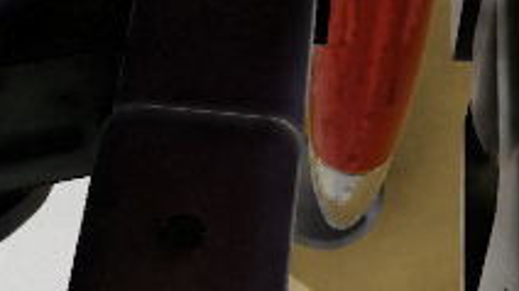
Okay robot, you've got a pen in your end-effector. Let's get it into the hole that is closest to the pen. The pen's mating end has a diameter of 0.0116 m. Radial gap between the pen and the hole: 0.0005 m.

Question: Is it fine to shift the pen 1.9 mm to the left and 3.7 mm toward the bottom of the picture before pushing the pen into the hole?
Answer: Not yet. That move goes the wrong way. Swing the pen's back end 3.7 degrees to the left and 21.5 degrees toward the bottom of the picture, pivoting on its leading end. Shift the pen 1.9 mm to the left and 3.7 mm toward the top of the picture. Then push it straight in.
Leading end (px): (340, 217)
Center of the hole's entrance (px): (325, 190)
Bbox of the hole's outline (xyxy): [273, 140, 376, 241]
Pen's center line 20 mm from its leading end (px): (356, 112)
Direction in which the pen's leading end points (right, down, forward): [-0.10, 0.73, 0.67]
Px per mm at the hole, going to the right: 8.2
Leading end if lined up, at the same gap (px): (325, 187)
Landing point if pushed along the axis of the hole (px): (340, 220)
